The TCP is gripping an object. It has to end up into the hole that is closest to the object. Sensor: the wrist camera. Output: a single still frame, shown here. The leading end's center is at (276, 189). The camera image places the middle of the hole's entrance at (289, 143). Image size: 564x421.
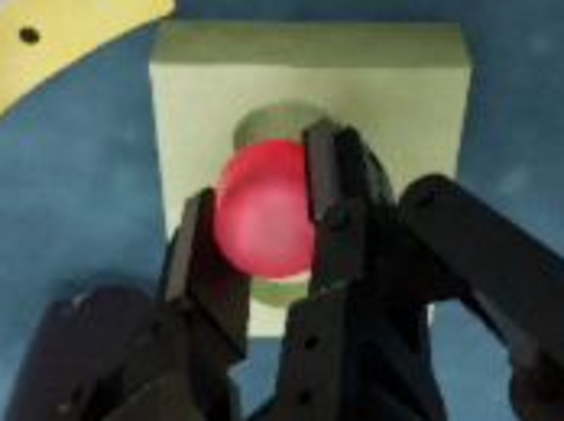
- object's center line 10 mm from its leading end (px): (276, 215)
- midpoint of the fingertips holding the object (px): (276, 198)
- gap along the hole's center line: 18 mm
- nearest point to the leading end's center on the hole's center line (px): (288, 196)
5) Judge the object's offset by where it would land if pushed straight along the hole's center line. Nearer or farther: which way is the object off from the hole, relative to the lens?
Nearer
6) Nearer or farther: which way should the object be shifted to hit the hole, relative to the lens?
Farther
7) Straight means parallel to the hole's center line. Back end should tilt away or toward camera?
away
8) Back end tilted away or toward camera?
toward
